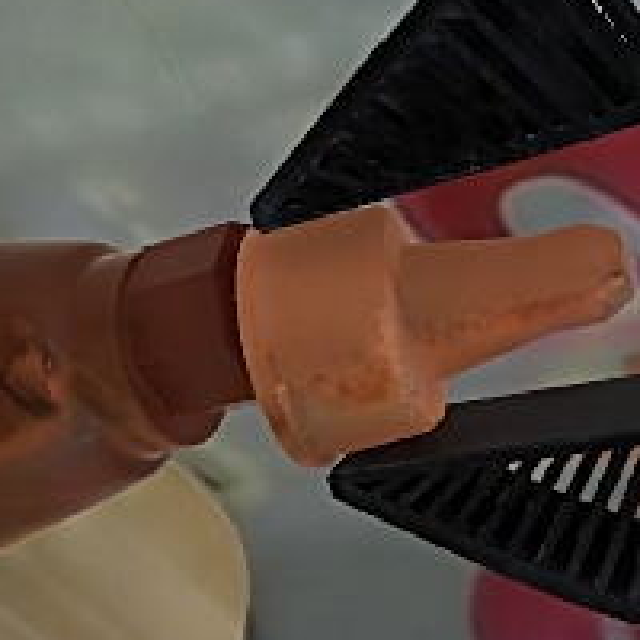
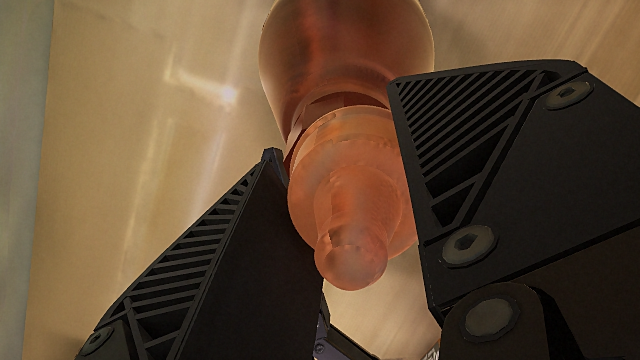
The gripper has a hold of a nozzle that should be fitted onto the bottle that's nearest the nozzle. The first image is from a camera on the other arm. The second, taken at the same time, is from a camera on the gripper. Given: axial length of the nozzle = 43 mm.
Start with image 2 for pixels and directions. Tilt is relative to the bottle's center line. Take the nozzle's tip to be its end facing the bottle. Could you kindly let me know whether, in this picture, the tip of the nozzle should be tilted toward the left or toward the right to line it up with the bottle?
The tip should be tilted toward the left.
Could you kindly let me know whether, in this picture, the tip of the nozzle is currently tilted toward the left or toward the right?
The tip is tilted toward the right.
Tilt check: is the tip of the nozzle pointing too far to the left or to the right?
right
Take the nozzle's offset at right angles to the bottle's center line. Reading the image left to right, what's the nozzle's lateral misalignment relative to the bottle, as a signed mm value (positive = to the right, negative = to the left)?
+5.7 mm
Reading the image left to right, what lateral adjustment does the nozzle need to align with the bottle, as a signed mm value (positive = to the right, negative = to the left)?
-5.7 mm
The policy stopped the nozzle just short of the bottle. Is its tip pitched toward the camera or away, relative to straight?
Its tip is pitched away from the camera.
